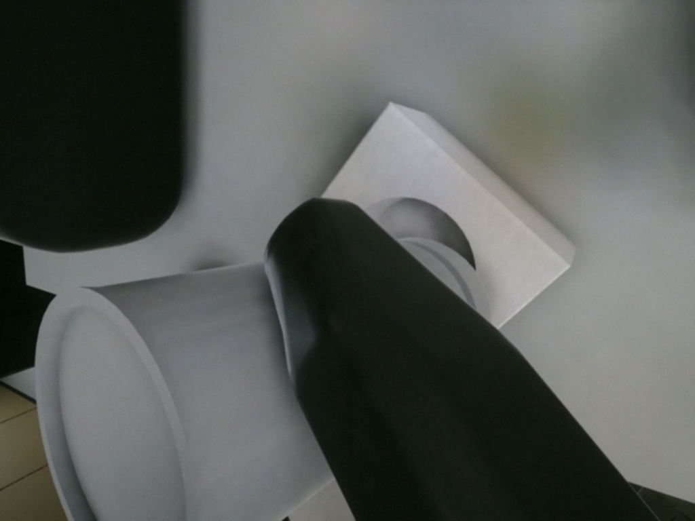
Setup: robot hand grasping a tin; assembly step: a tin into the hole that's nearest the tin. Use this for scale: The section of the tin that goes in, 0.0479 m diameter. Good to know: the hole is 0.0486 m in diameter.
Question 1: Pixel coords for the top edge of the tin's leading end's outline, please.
x=424, y=238
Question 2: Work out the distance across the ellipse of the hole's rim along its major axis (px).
147 px
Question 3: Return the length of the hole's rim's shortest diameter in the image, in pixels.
134 px
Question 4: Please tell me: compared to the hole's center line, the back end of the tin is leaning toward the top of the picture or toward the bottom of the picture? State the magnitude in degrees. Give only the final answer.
up, 2°
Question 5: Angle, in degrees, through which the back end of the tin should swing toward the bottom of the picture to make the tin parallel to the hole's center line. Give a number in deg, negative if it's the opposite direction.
+2
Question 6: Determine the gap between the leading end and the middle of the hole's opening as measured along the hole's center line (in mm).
4 mm
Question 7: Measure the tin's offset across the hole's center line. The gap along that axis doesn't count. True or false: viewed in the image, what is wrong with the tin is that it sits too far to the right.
True
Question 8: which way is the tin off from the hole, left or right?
right
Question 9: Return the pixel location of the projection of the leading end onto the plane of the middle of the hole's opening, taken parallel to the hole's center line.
x=425, y=307
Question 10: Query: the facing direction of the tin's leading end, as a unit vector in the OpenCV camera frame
[0.61, -0.12, 0.79]
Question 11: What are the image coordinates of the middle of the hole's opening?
x=401, y=270
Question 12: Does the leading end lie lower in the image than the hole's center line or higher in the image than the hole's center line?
lower
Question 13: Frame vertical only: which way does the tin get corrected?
Toward the top
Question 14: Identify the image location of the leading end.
x=421, y=311
